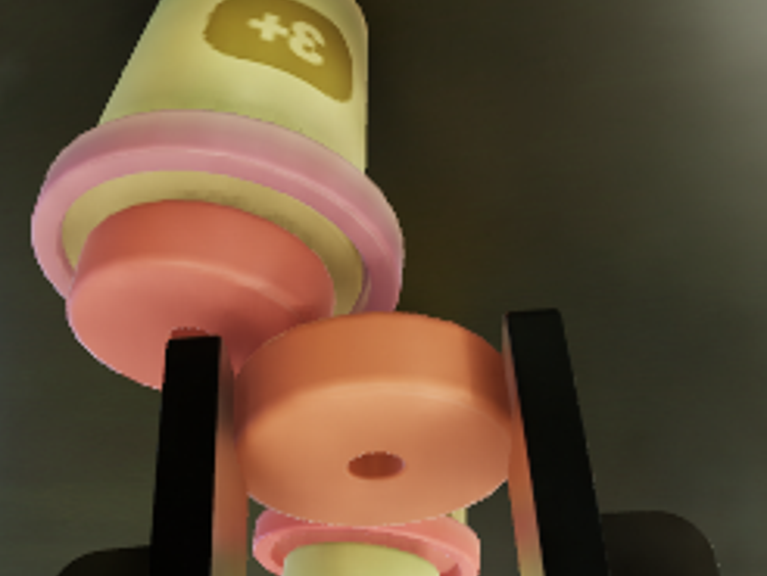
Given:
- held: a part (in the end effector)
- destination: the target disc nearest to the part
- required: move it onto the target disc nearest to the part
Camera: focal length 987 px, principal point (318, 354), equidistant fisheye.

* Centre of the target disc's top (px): (193, 342)
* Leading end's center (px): (371, 394)
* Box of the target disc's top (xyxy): [64, 265, 326, 404]
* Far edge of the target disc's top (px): (193, 401)
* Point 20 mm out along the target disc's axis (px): (165, 475)
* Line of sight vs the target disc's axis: 60.9°
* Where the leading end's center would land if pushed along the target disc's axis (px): (376, 354)
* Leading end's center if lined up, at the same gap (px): (185, 380)
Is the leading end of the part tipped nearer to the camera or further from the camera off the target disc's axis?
Further
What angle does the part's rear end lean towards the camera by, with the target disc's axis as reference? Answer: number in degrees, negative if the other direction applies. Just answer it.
6.3
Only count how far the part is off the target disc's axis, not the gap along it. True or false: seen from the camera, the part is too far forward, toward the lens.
True
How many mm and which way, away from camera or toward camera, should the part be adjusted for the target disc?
5.0 mm away from the camera.
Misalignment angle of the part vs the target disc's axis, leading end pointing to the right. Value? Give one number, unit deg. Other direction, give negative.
-7.4
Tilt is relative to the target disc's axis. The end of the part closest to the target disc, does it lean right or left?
It leans left.
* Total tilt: 9.7°
